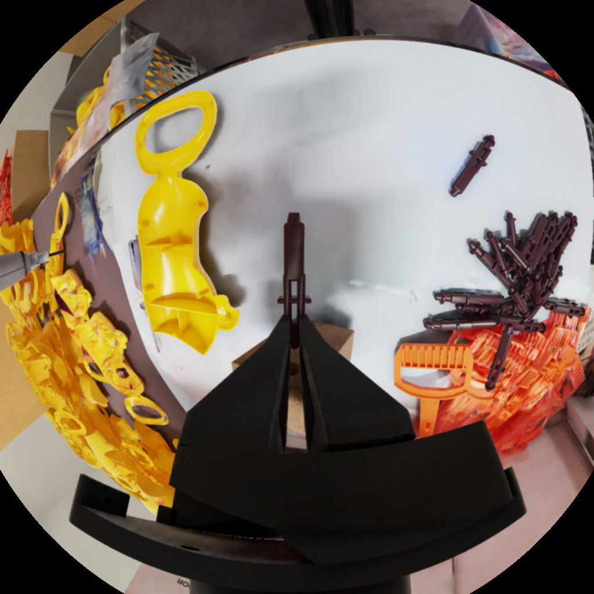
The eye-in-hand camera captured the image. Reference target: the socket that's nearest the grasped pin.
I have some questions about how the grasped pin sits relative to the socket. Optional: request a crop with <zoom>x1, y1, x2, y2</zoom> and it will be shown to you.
<zoom>260, 270, 400, 410</zoom>
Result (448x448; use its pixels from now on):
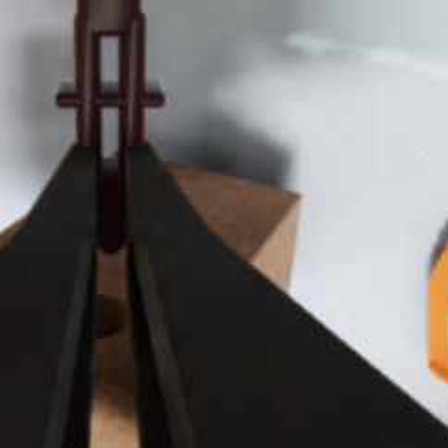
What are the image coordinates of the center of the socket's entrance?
(93, 315)
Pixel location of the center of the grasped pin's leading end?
(110, 251)
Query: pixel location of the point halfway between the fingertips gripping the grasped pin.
(111, 169)
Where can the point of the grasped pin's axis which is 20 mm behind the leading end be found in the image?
(110, 137)
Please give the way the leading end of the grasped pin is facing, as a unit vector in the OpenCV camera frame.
[0.00, 0.94, 0.35]
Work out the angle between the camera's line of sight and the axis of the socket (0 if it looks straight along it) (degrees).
52.4°
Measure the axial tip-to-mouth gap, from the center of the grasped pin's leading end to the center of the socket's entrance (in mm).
15.1 mm
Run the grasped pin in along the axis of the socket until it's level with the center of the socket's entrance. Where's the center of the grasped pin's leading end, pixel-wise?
(110, 325)
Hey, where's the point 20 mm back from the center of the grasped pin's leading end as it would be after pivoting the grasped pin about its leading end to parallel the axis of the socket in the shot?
(111, 137)
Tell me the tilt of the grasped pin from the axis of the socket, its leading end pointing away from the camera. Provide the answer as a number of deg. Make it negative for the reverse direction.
0.2
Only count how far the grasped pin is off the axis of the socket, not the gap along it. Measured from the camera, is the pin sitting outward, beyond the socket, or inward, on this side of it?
Inward
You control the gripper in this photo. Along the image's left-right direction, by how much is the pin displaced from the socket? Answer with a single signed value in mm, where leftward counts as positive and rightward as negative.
-2.9 mm
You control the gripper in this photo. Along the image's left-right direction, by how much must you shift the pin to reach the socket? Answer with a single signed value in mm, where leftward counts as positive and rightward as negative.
+2.9 mm
